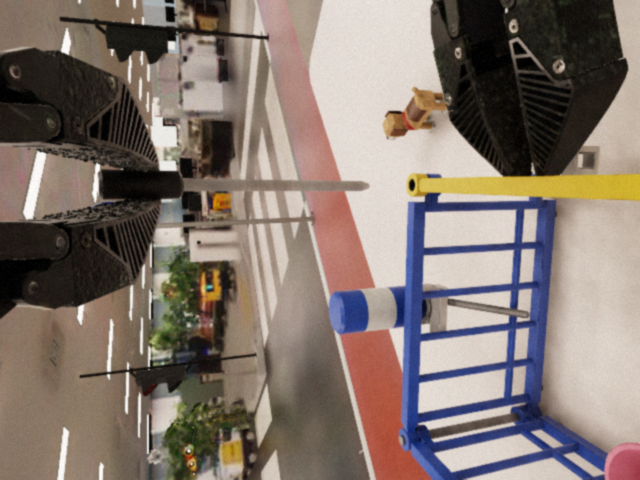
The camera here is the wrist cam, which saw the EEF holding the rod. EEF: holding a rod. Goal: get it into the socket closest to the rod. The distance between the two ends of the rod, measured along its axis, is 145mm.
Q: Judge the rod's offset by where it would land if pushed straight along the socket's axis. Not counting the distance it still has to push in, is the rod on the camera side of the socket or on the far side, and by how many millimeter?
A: On the far side, 8.9 mm.
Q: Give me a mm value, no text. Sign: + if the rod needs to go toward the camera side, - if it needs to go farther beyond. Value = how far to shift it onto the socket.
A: 8.9
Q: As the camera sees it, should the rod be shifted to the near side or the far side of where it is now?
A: the near side
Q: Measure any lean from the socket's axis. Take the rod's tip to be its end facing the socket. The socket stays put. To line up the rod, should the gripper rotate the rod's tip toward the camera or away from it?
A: Rotate the tip 13° toward the camera.
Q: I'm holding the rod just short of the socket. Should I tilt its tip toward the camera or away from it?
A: Toward the camera.
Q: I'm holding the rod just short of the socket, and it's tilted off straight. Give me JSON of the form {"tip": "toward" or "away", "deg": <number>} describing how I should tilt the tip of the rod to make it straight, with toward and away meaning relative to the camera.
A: {"tip": "toward", "deg": 13}
